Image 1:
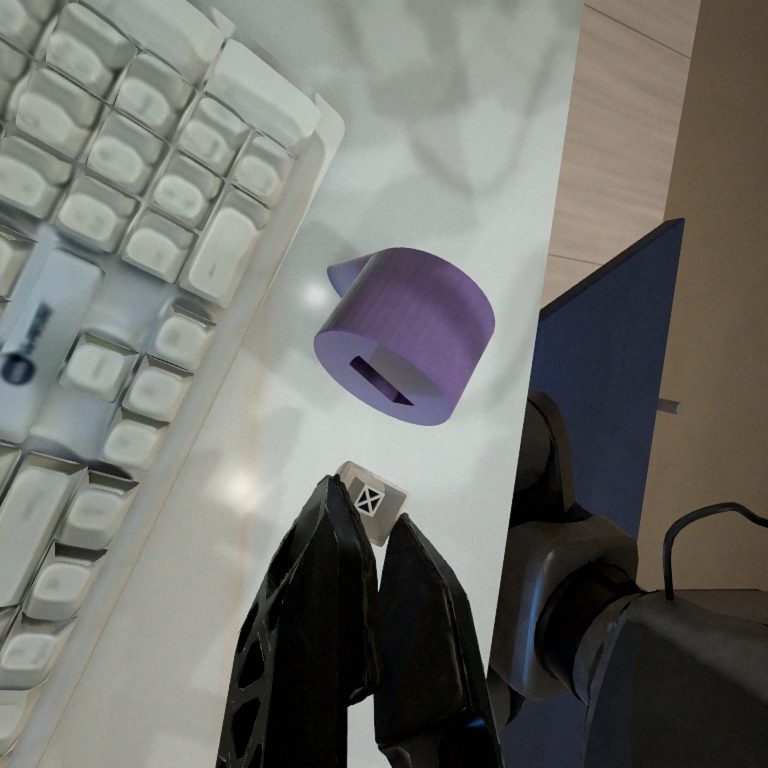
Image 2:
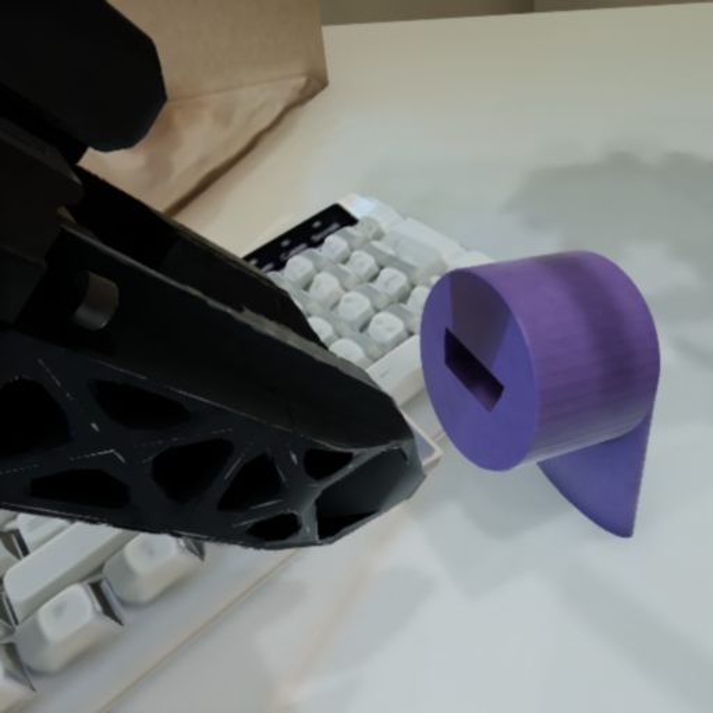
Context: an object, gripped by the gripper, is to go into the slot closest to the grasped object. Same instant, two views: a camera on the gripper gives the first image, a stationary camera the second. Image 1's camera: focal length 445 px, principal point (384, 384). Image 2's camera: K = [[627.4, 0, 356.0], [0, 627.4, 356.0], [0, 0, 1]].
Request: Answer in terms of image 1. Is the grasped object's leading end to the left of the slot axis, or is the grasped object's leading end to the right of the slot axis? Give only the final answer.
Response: Right
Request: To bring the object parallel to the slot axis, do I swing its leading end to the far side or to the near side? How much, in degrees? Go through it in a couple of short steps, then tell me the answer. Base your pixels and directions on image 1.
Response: Leading end at (375, 473)
10 mm back along its center line: (358, 504)
If it were straight, that would be at (358, 504)
The difference has a component of 1.2 px to the far side
At about 0.51 px/mm, that's 1.2 / 0.51 = 2.4 mm
Its rear end leans asin(2.4 / 10) = 14° that way, so its leading end points to the near side
Answer: Far side, 14°
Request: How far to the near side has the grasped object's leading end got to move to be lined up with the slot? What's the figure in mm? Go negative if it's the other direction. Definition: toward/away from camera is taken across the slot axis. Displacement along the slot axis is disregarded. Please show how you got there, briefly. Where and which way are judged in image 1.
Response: Image 1: leading end at (375, 473), slot at (379, 382)
Image 2: leading end at (408, 430), slot at (469, 371)
Let g be the gap along the axis, d the offset away from image 1's camera, and s the offset to the right in image 1
s ≈ 12.6 mm
In image 1 it looks 23.5 mm out along the axis: 0.93 g + 0.38 d - 0.02 s = 23.5
In image 2 it looks 8.6 mm across the axis (down is positive): 0.97 d + 0.25 s = 8.6
Solving: g = 23.2 mm, d = 5.6 mm
Answer: 5.6
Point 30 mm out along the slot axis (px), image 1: (327, 468)
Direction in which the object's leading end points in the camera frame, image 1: [0.48, -0.86, 0.14]
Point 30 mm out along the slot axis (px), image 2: (350, 399)
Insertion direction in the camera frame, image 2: [0.91, -0.19, 0.37]
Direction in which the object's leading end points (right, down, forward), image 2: [0.84, -0.42, 0.33]
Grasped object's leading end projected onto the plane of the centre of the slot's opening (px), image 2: (505, 404)
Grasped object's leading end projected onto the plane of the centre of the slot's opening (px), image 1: (411, 409)
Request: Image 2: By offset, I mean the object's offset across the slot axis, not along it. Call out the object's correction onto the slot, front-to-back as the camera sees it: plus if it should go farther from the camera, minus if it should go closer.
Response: +10.5 mm
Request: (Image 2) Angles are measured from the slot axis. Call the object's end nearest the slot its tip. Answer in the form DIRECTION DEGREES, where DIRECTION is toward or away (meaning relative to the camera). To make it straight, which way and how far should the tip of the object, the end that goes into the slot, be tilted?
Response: away 3
